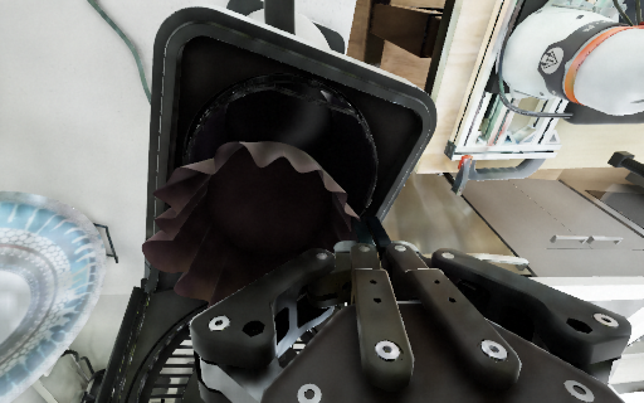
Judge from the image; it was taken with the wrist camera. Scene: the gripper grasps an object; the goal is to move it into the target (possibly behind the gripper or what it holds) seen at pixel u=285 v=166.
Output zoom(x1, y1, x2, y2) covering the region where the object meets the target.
zoom(90, 0, 490, 400)
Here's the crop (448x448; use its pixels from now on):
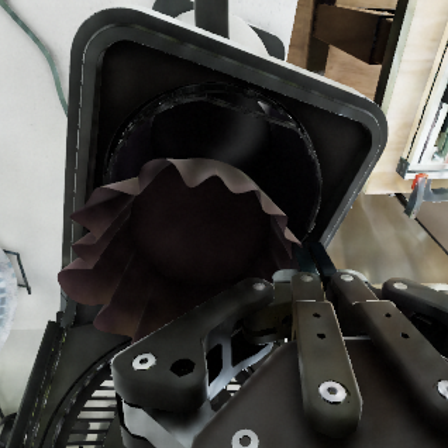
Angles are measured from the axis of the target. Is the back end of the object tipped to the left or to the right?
left
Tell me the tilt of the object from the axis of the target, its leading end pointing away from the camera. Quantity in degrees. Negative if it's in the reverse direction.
+13
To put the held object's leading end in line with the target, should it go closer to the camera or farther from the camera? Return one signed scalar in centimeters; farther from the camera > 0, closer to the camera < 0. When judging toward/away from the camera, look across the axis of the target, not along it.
-1.7
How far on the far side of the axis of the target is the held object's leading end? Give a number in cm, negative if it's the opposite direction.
+1.7
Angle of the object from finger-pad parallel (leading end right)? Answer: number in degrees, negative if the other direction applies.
-4
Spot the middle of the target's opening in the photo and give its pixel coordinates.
[218, 186]
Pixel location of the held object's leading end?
[202, 226]
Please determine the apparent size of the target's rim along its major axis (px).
201 px
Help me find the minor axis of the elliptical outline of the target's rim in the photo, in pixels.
176 px
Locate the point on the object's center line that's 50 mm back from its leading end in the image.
[197, 266]
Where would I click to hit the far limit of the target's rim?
[220, 259]
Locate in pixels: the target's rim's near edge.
[215, 80]
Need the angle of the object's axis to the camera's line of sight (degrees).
24°
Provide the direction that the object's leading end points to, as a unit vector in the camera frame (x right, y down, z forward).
[-0.11, -0.41, 0.91]
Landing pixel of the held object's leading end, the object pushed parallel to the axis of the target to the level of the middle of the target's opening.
[201, 207]
